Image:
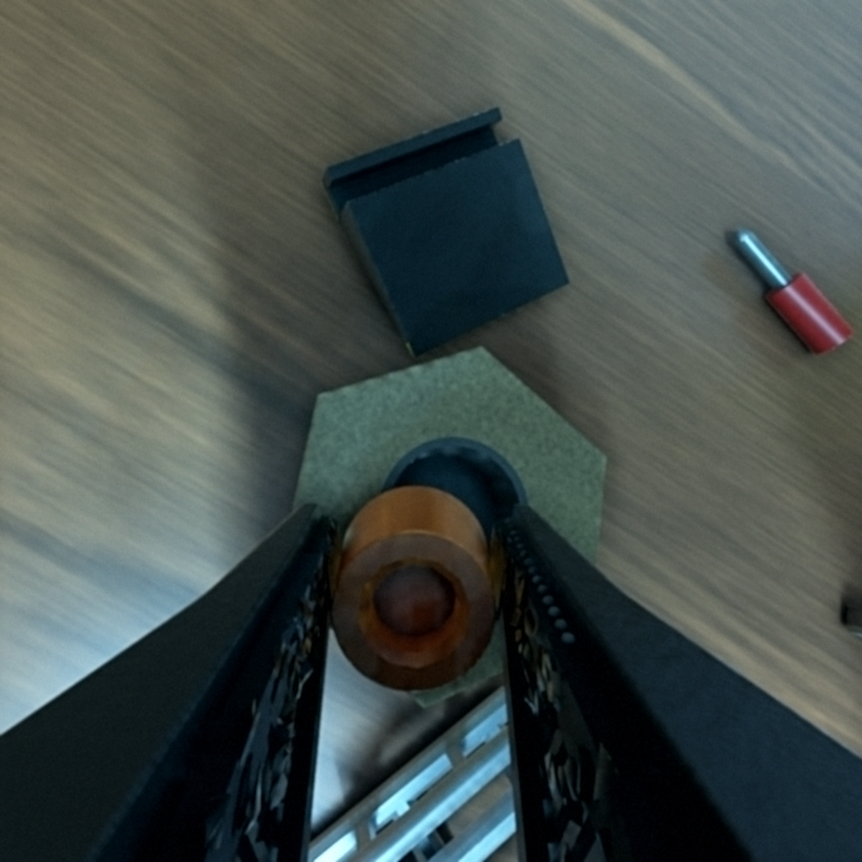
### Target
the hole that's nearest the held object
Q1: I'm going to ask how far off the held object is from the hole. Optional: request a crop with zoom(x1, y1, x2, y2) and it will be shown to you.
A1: zoom(220, 410, 580, 770)
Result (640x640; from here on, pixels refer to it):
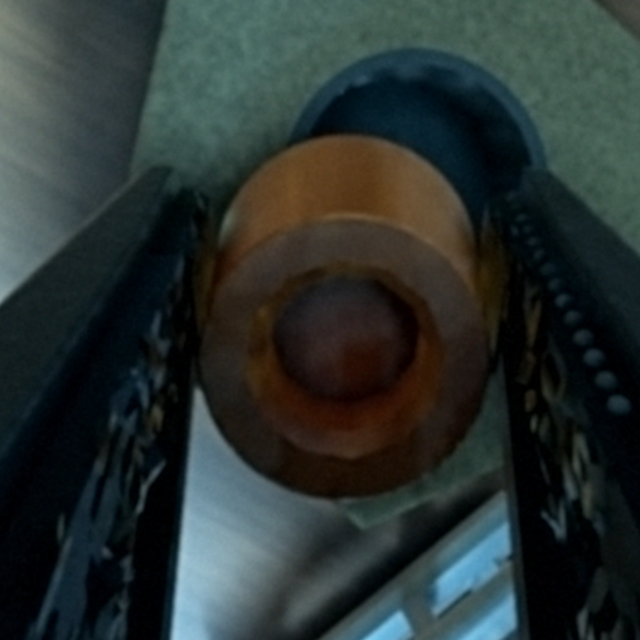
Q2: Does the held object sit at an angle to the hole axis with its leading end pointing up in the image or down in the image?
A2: Up
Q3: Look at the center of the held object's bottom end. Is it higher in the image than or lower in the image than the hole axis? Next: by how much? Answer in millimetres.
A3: 9.3 mm lower
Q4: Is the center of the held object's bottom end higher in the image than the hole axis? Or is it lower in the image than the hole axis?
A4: Lower
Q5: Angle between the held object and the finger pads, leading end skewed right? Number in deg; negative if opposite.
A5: 1
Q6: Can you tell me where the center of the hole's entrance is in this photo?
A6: (419, 184)
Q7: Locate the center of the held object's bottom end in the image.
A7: (347, 263)
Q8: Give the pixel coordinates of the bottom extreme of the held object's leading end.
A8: (346, 390)
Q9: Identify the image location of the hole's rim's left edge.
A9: (297, 183)
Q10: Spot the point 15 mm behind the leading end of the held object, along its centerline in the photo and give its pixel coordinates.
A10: (346, 307)
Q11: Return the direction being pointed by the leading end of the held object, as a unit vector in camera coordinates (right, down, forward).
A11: [-0.03, -0.04, 1.00]
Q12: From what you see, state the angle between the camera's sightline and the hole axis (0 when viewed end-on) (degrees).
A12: 14
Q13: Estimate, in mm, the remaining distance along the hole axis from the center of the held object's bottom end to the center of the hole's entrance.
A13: Can't tell exactly when looking along the axis: probably 0 to 10 mm. A look from the side would settle it.
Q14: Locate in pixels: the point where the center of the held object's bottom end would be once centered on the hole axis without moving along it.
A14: (433, 183)
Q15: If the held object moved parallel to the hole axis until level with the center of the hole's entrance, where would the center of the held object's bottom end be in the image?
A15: (337, 260)
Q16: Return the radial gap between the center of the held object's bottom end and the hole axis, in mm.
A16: 14.0
